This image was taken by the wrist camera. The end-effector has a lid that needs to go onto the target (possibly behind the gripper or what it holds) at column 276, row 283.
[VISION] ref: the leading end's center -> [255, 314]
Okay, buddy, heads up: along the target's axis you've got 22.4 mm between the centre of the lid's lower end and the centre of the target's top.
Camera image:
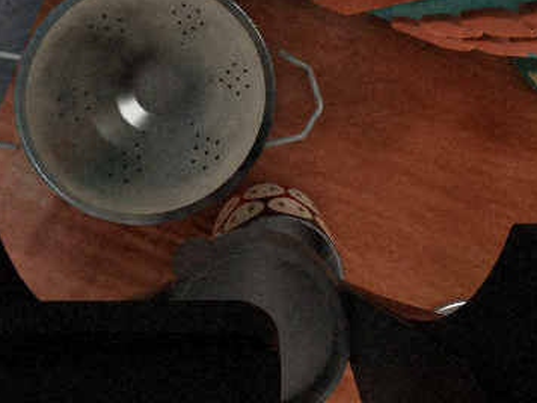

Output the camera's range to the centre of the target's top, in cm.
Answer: 17.8 cm

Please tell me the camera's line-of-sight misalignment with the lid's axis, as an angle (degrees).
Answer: 42

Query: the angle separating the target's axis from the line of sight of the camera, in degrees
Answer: 39

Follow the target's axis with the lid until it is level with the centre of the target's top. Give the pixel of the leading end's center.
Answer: [252, 270]

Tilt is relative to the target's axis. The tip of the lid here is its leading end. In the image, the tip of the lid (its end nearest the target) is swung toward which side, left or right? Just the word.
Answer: right

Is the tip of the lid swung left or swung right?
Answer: It's swung right.

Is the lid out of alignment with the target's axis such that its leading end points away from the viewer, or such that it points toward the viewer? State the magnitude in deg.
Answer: 0°

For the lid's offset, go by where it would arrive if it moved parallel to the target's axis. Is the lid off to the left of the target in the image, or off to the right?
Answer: It's off to the left.

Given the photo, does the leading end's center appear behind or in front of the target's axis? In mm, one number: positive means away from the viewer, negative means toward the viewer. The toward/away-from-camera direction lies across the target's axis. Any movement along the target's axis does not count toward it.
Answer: -8

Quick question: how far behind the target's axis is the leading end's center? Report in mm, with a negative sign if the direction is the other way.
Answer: -8
